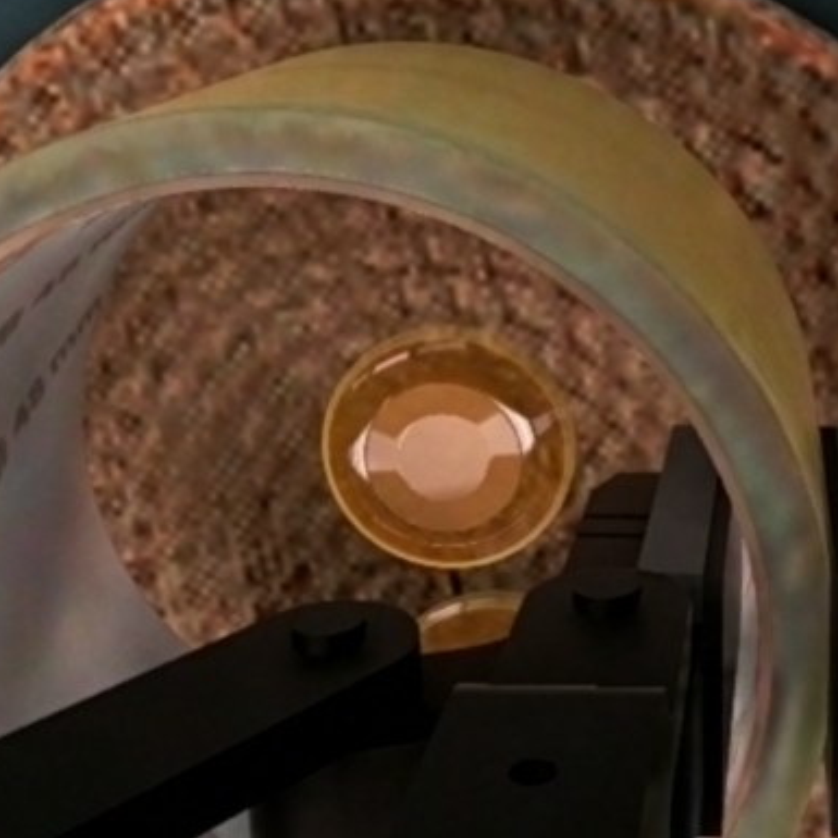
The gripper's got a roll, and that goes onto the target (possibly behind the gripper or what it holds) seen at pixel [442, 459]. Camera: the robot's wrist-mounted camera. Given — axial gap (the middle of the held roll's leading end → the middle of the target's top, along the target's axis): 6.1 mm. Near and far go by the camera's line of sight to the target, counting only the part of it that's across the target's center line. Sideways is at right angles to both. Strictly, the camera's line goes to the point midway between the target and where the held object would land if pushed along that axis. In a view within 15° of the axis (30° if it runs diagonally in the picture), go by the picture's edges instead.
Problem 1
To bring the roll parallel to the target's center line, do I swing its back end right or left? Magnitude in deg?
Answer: 0°

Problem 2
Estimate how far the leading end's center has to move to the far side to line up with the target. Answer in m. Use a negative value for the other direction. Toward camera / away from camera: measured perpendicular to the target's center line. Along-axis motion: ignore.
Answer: 0.004

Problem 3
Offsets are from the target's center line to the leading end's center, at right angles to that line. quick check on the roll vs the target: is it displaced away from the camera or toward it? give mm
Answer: toward the camera, 4 mm

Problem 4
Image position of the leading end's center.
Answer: [423, 433]

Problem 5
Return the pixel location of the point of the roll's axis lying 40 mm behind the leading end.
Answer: [327, 585]

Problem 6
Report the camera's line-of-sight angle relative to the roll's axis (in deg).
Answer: 23°

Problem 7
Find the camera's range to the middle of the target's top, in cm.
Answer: 19.4 cm

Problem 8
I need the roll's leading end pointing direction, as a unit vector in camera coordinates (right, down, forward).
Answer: [0.00, -0.19, 0.98]

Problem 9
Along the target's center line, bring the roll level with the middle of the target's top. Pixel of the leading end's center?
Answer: [434, 416]

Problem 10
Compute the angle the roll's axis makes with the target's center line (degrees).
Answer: 0°
